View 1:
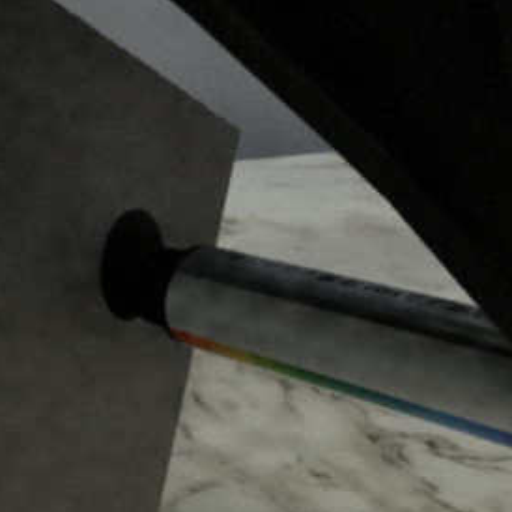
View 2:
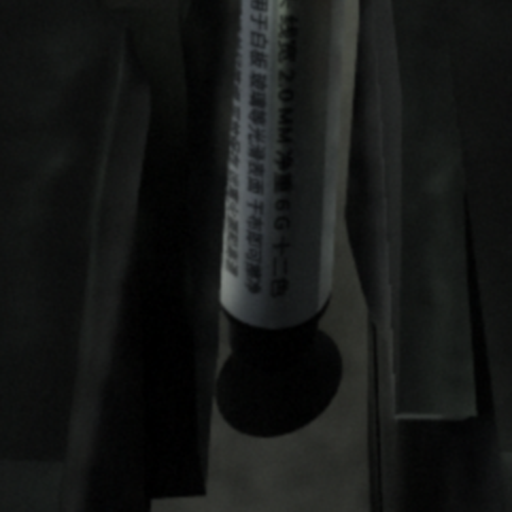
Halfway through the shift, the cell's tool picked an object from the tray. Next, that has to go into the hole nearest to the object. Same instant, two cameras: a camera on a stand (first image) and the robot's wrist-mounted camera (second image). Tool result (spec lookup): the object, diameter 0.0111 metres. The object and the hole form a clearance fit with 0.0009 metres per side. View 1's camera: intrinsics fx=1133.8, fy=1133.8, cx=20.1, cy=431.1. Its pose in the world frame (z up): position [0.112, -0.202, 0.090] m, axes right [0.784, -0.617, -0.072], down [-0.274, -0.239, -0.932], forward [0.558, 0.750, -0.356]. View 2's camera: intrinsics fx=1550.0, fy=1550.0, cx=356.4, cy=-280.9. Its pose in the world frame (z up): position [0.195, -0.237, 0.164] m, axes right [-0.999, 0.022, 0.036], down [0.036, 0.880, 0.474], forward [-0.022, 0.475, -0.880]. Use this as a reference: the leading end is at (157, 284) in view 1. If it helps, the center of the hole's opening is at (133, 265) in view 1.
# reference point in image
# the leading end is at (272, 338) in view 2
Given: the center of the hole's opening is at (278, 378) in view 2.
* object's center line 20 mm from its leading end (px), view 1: (287, 320)
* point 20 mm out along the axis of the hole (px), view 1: (289, 281)
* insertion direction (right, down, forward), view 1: [-0.77, -0.18, 0.62]
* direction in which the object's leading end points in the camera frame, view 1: [-0.56, -0.28, 0.78]
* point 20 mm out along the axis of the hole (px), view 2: (224, 237)
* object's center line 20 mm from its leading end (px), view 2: (276, 185)
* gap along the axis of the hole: 3.5 mm
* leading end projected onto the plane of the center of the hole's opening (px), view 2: (281, 361)
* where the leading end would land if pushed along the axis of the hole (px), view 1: (132, 281)
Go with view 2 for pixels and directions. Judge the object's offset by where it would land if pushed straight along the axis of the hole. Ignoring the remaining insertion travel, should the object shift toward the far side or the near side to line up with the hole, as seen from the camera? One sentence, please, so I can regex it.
It should shift toward the near side.
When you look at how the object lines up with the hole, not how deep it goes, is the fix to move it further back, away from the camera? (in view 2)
No
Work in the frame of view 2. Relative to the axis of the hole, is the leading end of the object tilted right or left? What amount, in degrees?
16 degrees left
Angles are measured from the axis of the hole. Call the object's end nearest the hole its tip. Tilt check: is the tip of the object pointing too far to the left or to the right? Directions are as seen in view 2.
left
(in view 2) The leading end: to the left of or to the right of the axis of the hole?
right
